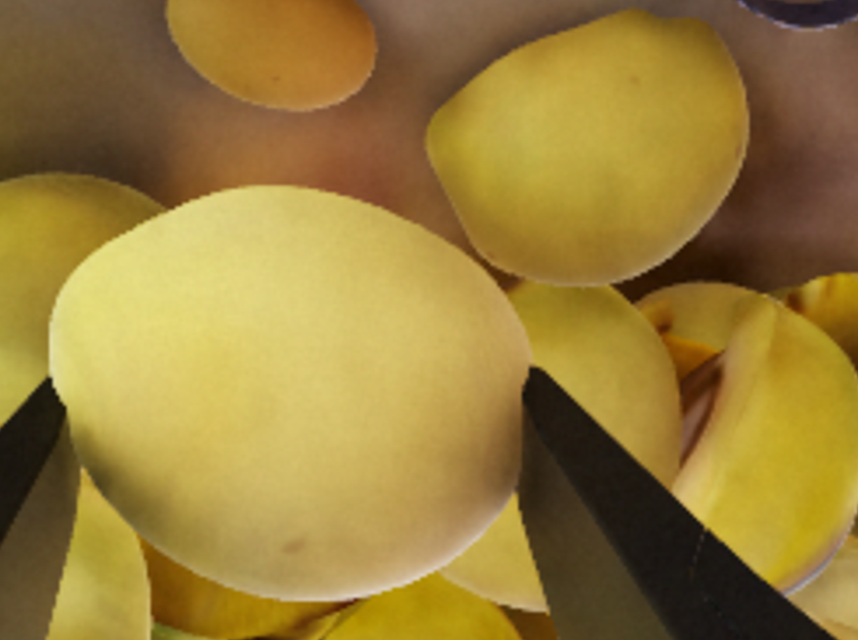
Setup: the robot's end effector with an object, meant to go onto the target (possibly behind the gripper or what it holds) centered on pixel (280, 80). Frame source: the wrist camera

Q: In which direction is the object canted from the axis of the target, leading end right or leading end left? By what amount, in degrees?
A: Right, 3°
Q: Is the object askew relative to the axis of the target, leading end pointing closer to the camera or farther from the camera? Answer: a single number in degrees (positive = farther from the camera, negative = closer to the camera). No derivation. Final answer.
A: 15
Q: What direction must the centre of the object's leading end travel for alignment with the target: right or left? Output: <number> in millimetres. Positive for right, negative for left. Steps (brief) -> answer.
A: Leading end at [295, 371], target at [280, 80]
Gap along the axis ≈ 53.3 mm
Pushed straight on, it lands at [255, 100]
Its miss has a component of 27.4 px left
Scale that way ≈ 5.78 px/mm
Offset = 27.4 / 5.78 = 4.7 mm
Answer: 4.7
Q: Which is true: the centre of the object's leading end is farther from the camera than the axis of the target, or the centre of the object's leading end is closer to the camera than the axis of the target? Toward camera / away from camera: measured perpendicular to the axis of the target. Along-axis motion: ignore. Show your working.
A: Leading end at [295, 371], target at [280, 80]
Gap along the axis ≈ 53.3 mm
Pushed straight on, it lands at [255, 100]
Its miss has a component of 16.0 px farther from the camera
Scale that way ≈ 4.03 px/mm
Offset = 16.0 / 4.03 = 4.0 mm
Answer: Farther
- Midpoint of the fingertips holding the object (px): [296, 384]
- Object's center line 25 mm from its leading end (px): [306, 522]
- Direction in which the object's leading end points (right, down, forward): [-0.03, -0.51, 0.86]
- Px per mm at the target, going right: 5.8
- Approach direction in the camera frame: [-0.11, -0.71, 0.70]
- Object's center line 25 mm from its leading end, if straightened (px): [321, 548]
